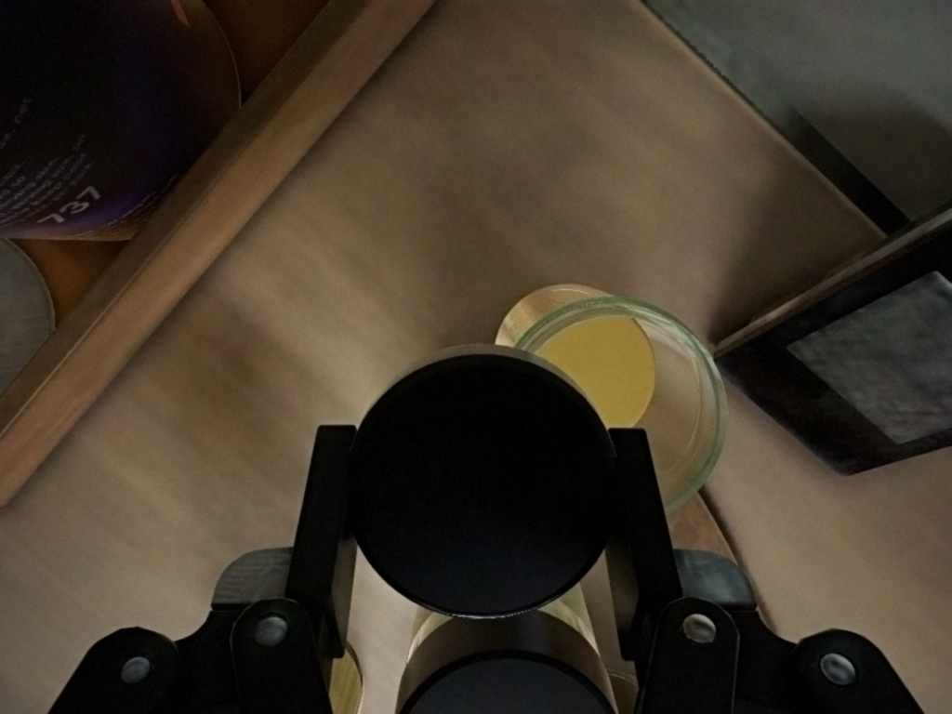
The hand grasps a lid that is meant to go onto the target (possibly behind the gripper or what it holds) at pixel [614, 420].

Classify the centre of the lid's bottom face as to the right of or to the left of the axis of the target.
left

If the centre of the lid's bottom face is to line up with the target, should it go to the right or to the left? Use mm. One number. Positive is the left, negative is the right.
-26.5

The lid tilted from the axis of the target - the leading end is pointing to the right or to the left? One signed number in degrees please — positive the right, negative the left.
-1

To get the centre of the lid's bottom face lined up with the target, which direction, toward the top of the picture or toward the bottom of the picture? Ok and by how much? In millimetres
up, 9.5 mm

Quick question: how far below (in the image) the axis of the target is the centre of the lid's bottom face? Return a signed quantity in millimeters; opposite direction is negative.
9.5
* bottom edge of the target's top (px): (612, 531)
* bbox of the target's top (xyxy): [501, 307, 728, 528]
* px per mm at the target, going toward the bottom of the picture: 4.9
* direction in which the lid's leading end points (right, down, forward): [0.00, -0.15, 0.99]
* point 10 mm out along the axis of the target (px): (623, 431)
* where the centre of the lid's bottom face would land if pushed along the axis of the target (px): (482, 465)
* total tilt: 1°
